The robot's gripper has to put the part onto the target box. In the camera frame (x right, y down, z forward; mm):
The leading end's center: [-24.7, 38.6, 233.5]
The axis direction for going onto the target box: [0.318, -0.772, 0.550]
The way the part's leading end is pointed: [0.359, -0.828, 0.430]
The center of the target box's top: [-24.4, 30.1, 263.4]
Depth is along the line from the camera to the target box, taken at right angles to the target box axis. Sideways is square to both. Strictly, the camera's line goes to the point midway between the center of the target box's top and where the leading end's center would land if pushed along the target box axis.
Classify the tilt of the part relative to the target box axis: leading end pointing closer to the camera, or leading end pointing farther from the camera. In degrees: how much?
closer, 8°

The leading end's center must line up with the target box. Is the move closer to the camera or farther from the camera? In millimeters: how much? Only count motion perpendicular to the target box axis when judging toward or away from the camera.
farther, 20.7 mm

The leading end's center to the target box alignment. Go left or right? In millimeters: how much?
left, 2.1 mm

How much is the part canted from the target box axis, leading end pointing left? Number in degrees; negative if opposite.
-1
